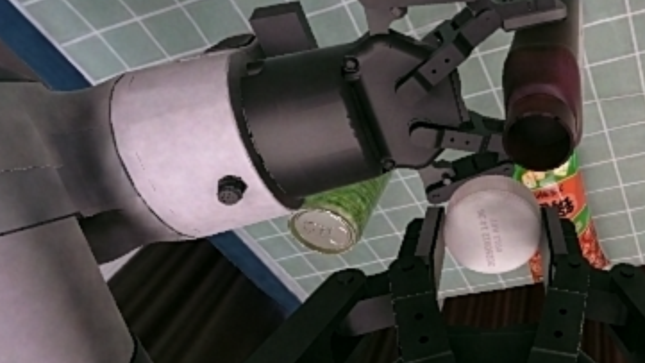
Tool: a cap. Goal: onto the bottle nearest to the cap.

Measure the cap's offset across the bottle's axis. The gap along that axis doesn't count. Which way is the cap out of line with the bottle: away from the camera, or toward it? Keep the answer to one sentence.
It is out of line away from the camera.

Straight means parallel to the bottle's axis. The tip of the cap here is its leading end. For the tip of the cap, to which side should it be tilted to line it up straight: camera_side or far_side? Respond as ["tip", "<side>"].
["tip", "camera_side"]

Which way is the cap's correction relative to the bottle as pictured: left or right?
Right

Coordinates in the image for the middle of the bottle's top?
(538,143)

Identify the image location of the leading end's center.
(494,216)

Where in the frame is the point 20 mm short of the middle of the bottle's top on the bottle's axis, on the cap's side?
(535,168)

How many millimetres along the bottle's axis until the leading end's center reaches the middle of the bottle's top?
33.6 mm

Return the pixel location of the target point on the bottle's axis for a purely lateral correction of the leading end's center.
(532,187)

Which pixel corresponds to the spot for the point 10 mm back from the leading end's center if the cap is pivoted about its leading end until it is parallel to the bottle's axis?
(490,232)

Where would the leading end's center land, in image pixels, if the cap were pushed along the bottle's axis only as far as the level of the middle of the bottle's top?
(503,170)
